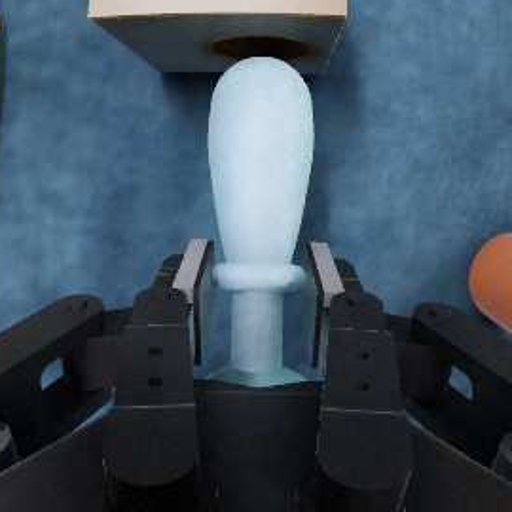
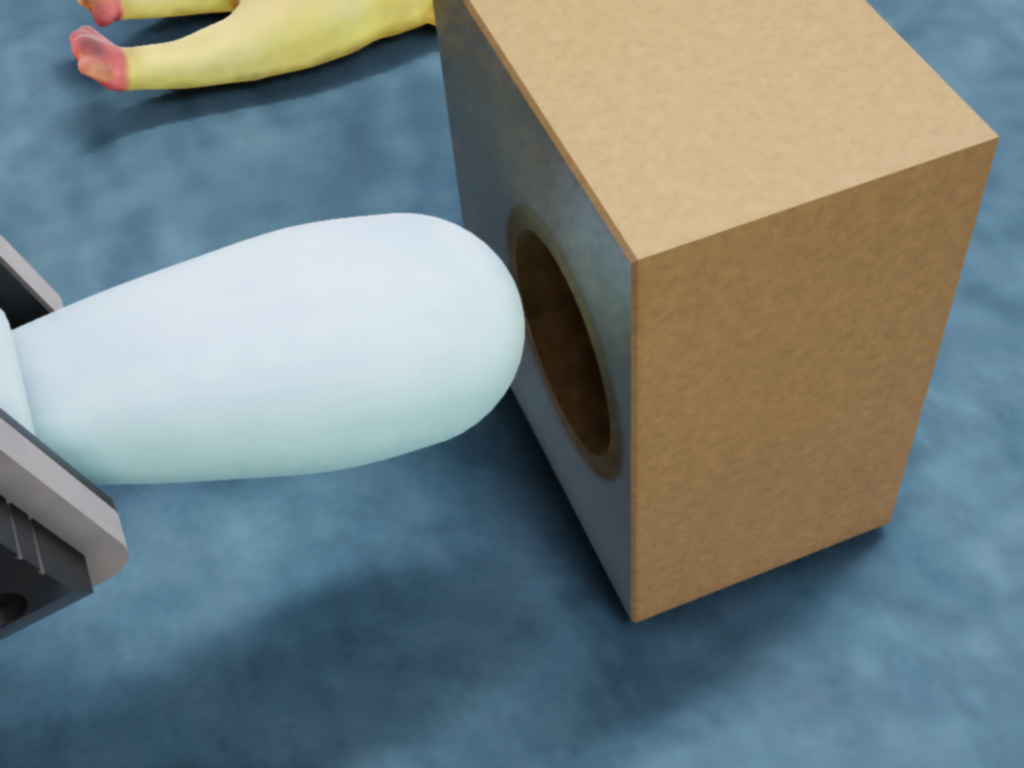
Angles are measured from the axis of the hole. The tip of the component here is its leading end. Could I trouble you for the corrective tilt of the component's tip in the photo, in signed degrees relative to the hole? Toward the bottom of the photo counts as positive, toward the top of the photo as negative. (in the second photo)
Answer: -6°
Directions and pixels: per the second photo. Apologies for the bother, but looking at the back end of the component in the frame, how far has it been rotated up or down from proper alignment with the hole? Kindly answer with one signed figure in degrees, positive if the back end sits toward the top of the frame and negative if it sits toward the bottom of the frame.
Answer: +6°
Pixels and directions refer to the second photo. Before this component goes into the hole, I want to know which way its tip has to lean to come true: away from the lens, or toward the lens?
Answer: Toward the lens
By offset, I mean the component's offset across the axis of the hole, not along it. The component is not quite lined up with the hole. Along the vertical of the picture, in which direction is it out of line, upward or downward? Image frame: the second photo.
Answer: Upward
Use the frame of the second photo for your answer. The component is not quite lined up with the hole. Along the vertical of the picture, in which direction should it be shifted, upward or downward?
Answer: Downward
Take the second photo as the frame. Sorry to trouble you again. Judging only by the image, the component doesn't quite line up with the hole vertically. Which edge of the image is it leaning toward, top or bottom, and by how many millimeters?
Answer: Top, 7 mm
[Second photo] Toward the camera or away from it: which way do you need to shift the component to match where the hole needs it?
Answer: Away
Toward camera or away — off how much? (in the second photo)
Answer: 10 mm toward the camera.
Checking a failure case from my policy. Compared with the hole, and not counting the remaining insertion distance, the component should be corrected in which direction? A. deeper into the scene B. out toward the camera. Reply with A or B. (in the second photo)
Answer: A
